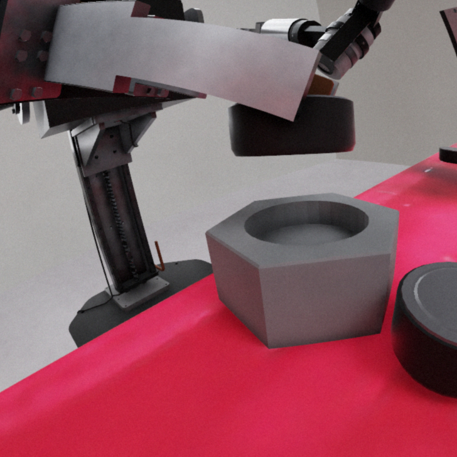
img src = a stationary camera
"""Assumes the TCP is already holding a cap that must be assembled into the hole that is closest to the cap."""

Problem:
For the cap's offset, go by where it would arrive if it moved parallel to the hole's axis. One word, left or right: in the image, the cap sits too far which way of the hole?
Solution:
left
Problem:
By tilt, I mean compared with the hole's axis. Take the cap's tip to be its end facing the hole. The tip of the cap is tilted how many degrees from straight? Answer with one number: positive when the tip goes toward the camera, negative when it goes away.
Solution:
+4°
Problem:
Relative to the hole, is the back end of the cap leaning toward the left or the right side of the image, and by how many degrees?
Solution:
Toward the right side, 2 degrees
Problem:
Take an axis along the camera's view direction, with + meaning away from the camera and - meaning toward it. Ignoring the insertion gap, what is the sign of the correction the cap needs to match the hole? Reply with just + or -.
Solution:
-
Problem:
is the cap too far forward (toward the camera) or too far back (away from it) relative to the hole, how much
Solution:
too far back, 5.3 mm
